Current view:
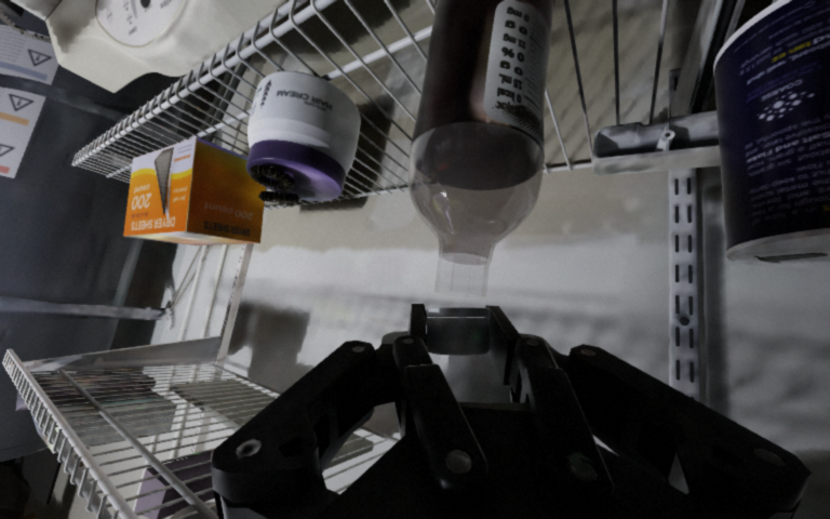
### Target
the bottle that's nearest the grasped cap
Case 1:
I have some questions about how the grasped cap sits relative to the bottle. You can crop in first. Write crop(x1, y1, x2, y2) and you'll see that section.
crop(390, 280, 500, 390)
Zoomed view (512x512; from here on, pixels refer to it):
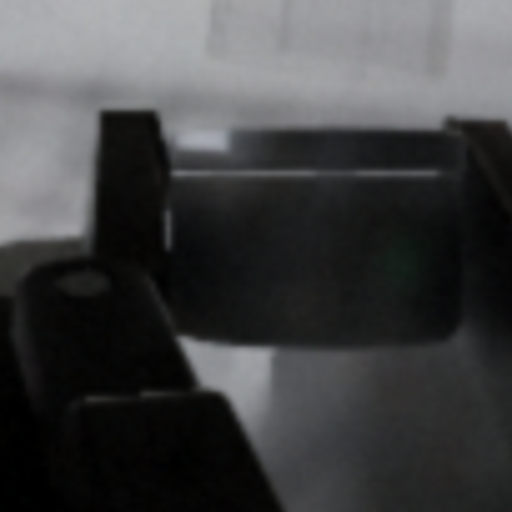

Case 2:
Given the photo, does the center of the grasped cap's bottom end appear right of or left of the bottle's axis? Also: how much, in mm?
0 mm

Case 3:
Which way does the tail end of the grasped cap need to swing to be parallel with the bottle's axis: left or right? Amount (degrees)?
Left, 8°

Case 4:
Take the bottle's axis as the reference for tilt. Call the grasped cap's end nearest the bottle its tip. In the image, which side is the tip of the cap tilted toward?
Left

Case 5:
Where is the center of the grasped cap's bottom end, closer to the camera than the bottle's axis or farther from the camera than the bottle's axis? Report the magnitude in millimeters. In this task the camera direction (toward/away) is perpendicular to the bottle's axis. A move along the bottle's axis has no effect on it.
Unclear from this view: probably between 14 mm closer and 11 mm farther. I'd look again from closer, or from another side.

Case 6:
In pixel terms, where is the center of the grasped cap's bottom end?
(313, 133)

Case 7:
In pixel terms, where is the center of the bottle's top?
(323, 70)

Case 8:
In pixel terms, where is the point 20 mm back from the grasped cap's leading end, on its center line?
(318, 330)

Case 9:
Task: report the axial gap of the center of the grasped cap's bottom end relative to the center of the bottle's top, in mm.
7 mm

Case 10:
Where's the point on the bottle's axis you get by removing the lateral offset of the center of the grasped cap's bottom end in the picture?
(316, 133)

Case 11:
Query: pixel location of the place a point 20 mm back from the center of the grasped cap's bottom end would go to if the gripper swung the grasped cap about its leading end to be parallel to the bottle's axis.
(291, 327)

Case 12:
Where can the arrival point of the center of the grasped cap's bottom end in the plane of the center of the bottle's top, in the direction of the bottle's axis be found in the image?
(321, 70)
